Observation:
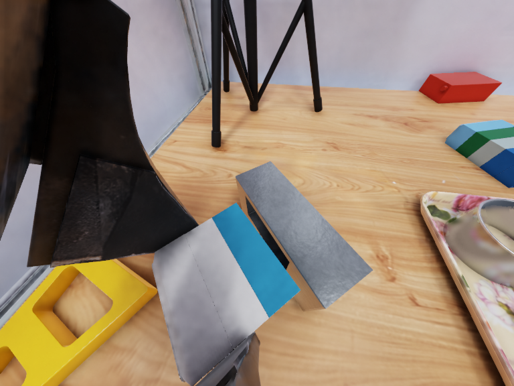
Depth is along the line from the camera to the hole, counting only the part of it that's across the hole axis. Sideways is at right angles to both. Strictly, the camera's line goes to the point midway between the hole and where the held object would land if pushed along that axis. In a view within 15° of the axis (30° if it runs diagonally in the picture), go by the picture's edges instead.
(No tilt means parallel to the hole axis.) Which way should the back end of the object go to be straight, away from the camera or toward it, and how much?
Toward the camera, 3 degrees.
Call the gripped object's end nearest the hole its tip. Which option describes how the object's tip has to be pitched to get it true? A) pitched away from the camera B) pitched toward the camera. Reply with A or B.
A
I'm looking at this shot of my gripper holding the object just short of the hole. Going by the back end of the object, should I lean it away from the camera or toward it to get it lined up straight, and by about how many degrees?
Toward the camera, 3°
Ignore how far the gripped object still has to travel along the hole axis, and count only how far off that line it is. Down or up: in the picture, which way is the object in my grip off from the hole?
down
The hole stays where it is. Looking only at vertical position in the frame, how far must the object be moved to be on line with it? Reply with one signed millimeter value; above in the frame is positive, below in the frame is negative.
+9 mm
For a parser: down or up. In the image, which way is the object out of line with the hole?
down
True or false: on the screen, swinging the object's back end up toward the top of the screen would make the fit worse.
False
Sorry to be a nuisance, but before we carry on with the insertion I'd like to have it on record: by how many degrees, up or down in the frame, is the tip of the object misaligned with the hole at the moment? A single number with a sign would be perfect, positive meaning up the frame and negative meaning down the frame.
+5°
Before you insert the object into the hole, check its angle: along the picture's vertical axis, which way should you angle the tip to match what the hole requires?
Down
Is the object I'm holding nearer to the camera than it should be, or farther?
It's nearer than it should be.
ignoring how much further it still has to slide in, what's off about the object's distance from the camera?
it's too close
